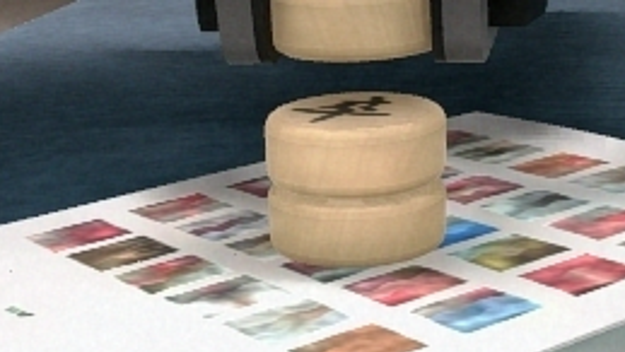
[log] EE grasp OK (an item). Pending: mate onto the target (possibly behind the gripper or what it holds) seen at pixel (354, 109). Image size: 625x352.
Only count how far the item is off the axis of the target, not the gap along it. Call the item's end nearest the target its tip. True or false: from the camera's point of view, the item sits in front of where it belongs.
False

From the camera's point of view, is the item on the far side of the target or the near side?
The far side

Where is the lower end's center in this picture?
(361, 46)

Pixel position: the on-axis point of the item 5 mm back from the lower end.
(360, 10)

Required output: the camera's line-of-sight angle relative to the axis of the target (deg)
77 degrees

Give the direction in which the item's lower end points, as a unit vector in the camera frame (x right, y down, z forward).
[0.07, 0.92, 0.38]

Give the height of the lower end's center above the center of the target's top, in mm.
7.7 mm

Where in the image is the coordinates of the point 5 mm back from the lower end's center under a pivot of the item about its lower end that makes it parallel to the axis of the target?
(360, 10)

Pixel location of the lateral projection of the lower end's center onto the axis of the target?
(352, 54)

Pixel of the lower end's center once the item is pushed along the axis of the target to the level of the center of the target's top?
(362, 99)
